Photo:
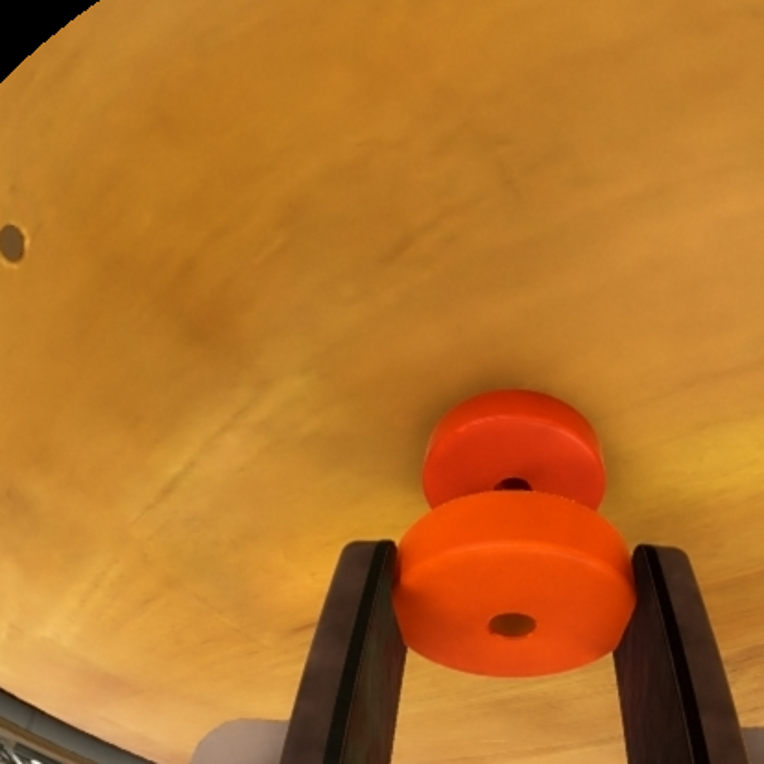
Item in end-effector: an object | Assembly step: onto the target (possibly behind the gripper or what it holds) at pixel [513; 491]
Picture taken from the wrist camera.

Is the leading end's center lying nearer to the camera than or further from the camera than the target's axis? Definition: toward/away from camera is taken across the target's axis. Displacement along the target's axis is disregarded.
Nearer
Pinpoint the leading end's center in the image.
[512, 573]
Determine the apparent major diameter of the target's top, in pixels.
185
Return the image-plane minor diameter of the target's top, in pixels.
133
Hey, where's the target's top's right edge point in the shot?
[606, 496]
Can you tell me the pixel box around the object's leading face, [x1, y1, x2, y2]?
[394, 487, 630, 632]
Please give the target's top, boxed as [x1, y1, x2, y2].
[421, 417, 605, 549]
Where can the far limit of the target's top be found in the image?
[511, 550]
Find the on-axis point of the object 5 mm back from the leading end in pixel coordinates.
[512, 600]
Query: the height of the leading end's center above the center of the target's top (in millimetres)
25
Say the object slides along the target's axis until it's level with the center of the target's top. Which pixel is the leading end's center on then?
[516, 466]
